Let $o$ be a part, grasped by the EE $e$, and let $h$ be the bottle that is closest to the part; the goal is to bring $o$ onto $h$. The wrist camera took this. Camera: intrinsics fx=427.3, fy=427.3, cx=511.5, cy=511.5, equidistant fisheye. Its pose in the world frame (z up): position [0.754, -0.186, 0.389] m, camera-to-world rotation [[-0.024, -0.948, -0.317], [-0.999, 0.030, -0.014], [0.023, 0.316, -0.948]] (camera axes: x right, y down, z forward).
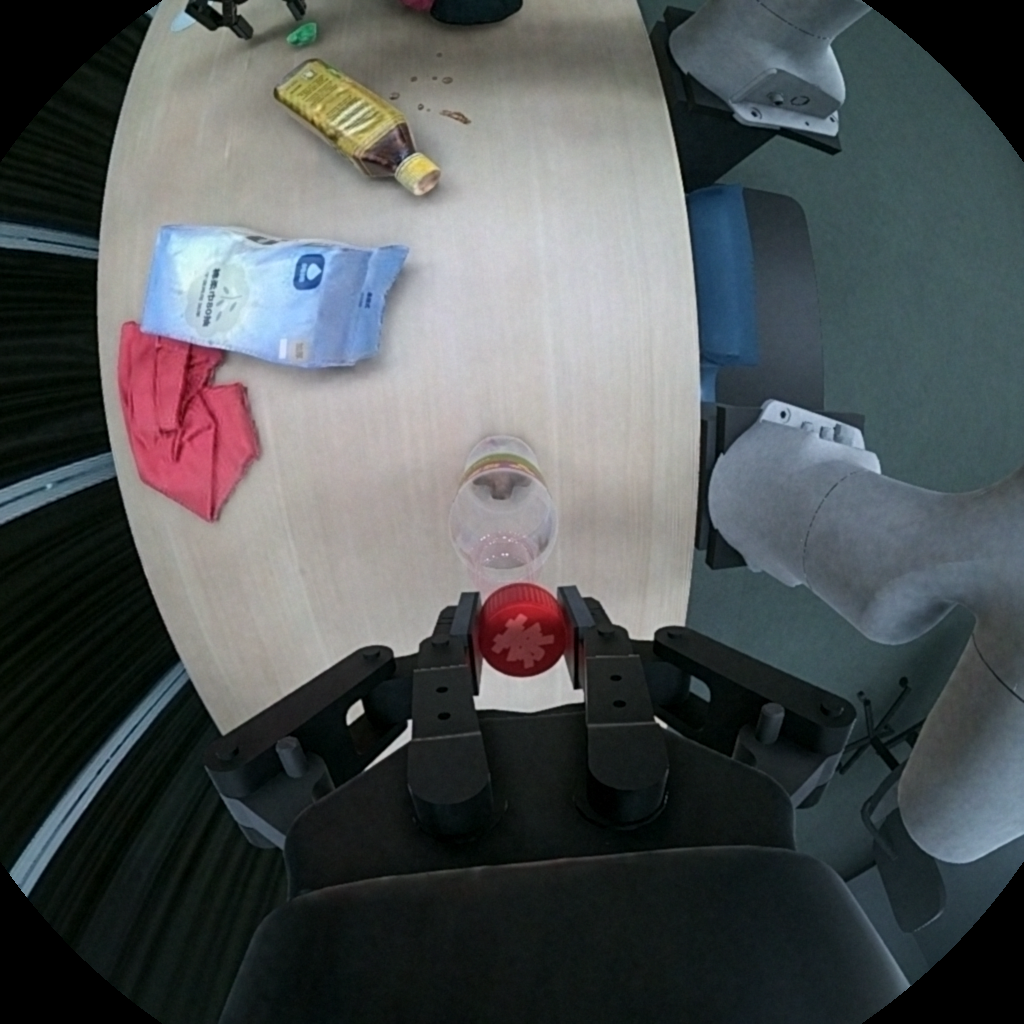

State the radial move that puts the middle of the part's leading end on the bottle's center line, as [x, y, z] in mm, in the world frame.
[0.7, 5.3, 0.0]
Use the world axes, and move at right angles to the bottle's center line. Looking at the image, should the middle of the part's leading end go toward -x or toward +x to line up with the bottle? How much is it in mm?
0.7 mm +x
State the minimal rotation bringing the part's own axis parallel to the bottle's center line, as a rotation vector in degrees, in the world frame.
[0, -7, 0]
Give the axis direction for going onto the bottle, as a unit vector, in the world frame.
[0.00, 0.00, -1.00]
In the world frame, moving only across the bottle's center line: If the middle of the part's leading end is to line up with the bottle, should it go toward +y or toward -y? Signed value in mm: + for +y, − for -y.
5.3
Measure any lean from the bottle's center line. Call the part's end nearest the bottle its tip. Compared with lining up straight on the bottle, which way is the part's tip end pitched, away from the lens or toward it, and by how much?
Away from the lens, 7°
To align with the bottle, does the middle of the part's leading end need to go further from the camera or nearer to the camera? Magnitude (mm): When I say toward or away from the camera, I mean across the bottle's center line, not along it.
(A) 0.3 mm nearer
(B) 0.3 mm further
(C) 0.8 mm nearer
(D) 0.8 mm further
C
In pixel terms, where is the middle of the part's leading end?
(520, 620)
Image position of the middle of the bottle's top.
(505, 581)
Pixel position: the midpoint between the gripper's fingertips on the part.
(520, 620)
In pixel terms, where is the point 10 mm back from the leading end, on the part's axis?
(522, 634)
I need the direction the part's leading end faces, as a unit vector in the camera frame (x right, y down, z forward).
[-0.02, -0.20, 0.98]
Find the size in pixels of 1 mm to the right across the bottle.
2.4
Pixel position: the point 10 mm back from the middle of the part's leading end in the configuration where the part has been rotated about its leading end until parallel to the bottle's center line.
(522, 637)
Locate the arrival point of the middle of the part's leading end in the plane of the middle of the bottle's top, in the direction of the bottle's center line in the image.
(517, 582)
